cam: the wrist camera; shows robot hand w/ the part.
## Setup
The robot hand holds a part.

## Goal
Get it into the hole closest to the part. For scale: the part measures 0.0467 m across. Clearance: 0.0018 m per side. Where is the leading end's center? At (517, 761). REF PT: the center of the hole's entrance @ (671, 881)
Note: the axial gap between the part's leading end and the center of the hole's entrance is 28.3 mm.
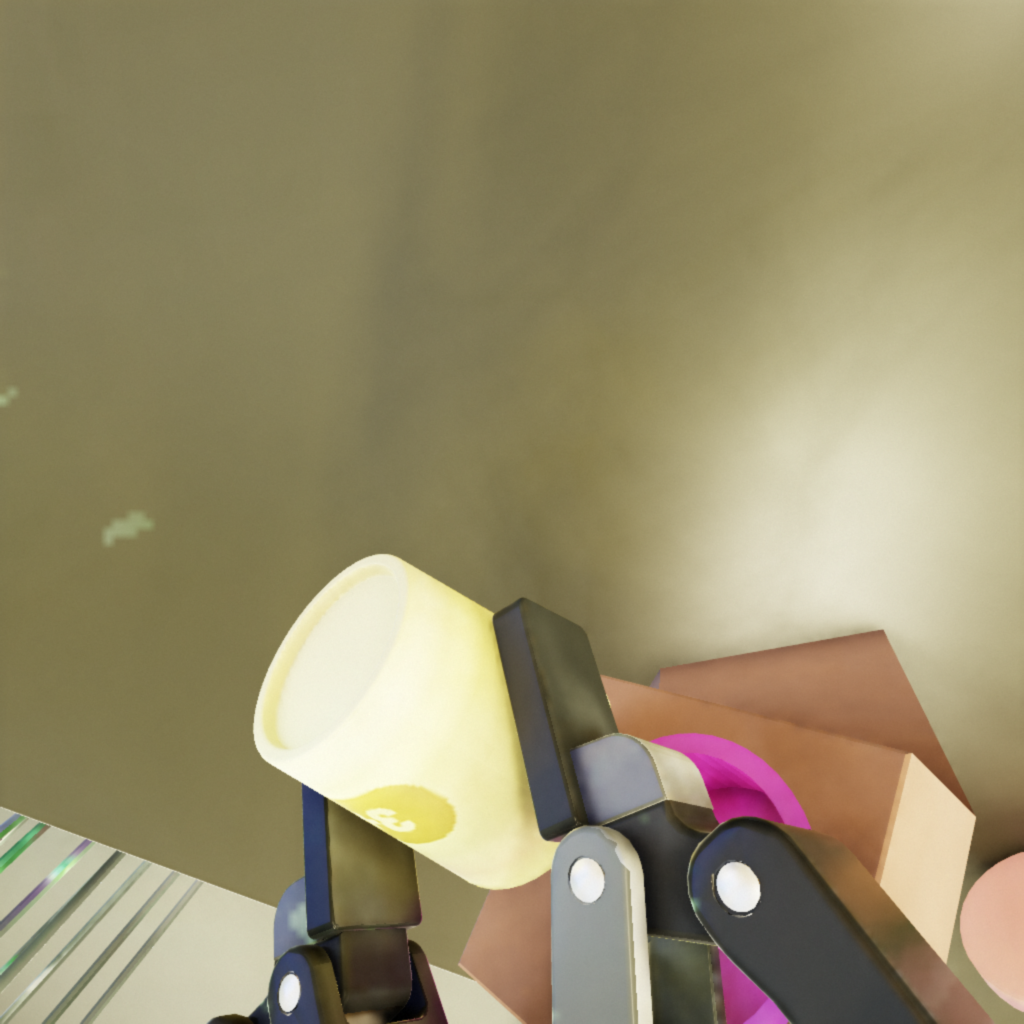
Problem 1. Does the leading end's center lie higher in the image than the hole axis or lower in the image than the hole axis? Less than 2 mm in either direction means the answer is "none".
higher

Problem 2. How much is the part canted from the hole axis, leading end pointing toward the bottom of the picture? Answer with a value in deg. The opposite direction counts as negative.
+1

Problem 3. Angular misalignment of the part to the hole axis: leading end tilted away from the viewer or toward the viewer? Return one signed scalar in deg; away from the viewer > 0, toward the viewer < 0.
0

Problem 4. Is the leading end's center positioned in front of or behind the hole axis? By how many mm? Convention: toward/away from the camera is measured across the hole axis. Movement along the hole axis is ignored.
23 mm behind

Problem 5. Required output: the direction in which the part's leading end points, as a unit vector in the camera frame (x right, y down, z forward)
[0.65, 0.56, 0.51]

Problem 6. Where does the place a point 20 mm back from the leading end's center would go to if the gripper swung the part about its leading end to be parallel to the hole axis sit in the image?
(447, 723)

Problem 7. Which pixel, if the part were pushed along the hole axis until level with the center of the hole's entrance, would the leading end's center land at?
(601, 807)

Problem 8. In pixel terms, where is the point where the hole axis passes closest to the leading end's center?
(583, 838)
